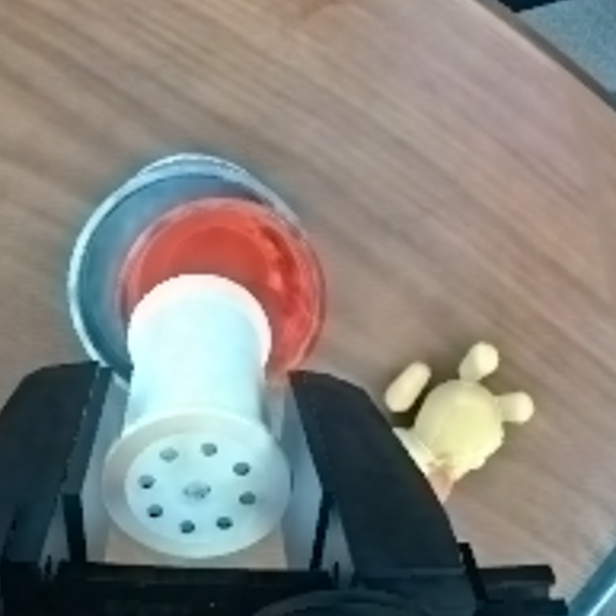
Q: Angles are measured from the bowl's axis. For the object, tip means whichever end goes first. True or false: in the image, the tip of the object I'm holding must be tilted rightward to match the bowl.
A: False
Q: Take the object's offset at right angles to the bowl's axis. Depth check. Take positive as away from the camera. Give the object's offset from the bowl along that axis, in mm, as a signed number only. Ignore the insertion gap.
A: +3.8
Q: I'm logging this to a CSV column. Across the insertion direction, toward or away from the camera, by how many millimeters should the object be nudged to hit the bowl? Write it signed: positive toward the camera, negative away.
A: 3.8
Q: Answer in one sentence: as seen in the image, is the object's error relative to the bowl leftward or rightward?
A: Its error is leftward.
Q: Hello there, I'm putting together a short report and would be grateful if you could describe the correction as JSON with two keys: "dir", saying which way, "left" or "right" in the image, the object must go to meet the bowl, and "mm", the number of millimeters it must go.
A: {"dir": "right", "mm": 5.6}
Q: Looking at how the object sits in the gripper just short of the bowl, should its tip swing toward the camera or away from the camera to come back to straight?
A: Its tip should swing 11° away from the camera.
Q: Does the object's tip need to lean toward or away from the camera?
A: It needs to lean away from the camera.
